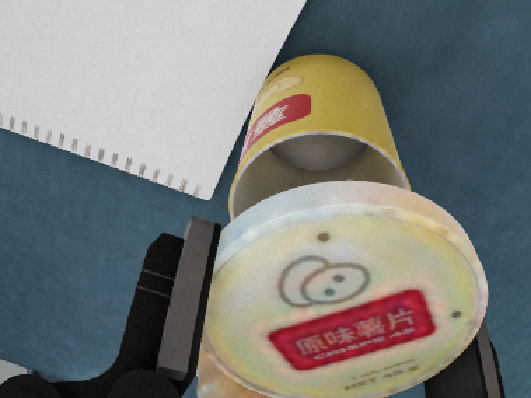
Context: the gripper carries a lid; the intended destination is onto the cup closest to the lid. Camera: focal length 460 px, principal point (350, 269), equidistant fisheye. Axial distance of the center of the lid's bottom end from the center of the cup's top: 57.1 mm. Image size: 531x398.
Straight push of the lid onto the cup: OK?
No. Move the lid 4 mm left and 15 mm away from the camera. Then push it straight on.
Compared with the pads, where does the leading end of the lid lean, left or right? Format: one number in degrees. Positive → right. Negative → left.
1
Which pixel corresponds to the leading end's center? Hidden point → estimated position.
(340, 302)
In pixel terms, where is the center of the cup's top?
(320, 212)
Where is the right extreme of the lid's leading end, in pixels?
(475, 290)
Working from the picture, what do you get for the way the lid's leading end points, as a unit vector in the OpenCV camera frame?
[-0.10, -0.68, 0.73]
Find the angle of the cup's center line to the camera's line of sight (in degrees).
37
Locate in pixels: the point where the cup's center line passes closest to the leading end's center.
(325, 339)
